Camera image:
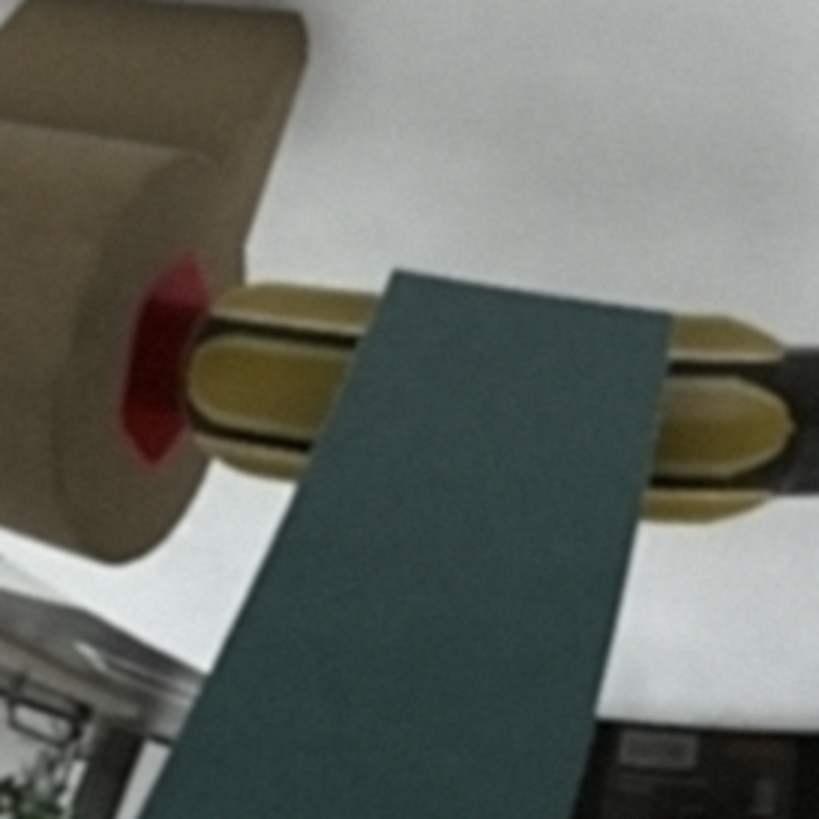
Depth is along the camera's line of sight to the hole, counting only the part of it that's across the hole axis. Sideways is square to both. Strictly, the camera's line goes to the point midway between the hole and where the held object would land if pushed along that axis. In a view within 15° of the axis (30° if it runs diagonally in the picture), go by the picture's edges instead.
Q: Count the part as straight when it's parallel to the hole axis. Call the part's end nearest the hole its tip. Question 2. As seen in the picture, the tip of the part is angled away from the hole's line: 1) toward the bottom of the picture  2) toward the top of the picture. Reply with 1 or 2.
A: 1
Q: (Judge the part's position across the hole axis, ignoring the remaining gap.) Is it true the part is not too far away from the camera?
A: Yes
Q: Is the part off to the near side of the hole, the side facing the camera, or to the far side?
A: near
